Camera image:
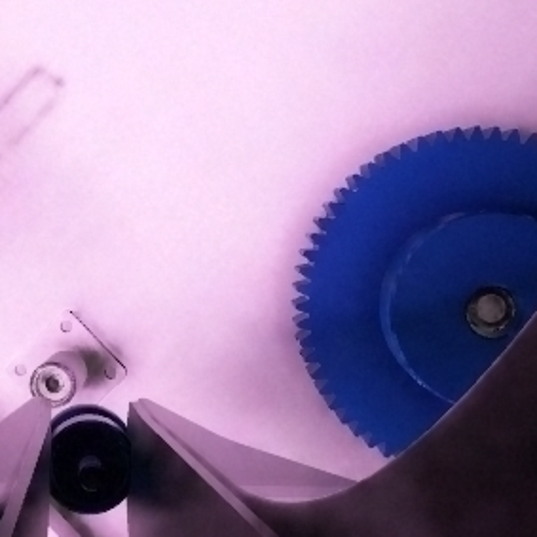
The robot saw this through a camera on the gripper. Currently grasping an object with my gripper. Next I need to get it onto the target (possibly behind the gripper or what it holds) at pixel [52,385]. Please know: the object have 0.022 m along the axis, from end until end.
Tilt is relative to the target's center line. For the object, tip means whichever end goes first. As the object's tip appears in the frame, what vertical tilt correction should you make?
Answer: Tip tilted up
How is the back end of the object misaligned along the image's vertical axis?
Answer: Tilted up
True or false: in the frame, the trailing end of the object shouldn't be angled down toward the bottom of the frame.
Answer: False
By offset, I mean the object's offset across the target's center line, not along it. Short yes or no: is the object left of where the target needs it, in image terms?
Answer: No
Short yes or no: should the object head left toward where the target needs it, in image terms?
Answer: Yes
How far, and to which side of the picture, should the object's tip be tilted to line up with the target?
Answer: 10° to the right
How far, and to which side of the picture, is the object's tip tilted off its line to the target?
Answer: 10° to the left
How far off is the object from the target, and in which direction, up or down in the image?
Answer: 4.3 mm down
